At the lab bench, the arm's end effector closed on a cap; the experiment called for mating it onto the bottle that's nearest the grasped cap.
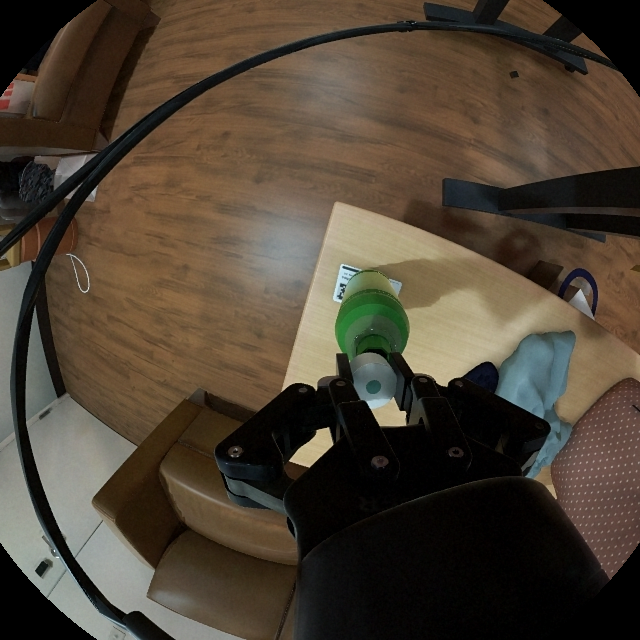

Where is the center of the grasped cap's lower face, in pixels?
(367, 373)

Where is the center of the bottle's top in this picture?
(374, 362)

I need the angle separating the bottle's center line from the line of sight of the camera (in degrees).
28 deg

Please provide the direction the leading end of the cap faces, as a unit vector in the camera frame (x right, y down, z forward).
[0.00, -0.19, 0.98]

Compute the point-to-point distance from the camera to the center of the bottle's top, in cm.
18.0 cm

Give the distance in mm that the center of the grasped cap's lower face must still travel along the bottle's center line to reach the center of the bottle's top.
5.9 mm

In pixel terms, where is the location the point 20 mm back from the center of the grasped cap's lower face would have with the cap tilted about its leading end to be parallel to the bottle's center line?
(367, 391)

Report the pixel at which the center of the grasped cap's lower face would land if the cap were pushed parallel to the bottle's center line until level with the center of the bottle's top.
(367, 369)

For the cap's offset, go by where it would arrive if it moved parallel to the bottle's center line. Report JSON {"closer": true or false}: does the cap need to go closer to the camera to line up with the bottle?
{"closer": true}

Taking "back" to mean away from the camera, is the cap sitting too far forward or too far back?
too far back

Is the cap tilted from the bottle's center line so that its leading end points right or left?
Left

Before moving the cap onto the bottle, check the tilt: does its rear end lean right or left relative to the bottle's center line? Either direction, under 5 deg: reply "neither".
Right

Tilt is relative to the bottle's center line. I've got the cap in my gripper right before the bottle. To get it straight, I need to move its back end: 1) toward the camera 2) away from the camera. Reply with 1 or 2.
2

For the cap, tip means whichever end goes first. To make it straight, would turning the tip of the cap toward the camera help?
Yes
